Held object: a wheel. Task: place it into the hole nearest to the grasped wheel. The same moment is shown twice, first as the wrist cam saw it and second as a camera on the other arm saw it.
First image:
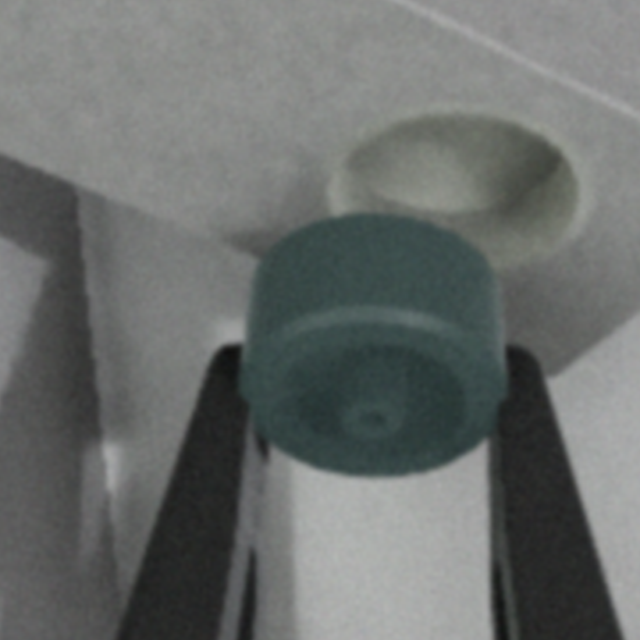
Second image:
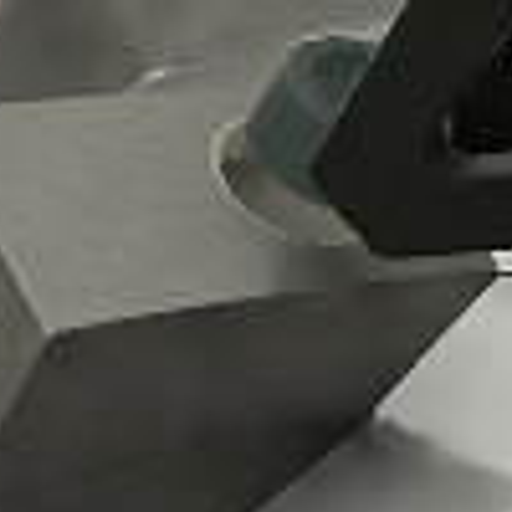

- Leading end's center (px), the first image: (374, 294)
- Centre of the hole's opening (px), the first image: (452, 197)
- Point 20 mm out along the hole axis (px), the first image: (456, 397)
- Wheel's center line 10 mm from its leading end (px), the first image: (372, 393)
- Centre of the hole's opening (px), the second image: (300, 180)
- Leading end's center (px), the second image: (327, 157)
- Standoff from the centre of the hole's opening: 9.4 mm
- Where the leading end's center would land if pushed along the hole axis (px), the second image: (286, 210)
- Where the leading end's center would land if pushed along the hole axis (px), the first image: (377, 206)

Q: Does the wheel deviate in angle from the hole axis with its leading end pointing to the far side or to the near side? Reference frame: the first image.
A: Far side

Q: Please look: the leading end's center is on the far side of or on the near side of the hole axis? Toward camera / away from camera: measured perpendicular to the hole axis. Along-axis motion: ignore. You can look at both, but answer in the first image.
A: Far side

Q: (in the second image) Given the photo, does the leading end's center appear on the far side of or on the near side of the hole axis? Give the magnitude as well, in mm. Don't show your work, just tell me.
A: Near side, 6.7 mm

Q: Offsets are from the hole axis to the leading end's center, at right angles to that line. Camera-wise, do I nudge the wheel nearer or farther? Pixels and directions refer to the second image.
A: farther
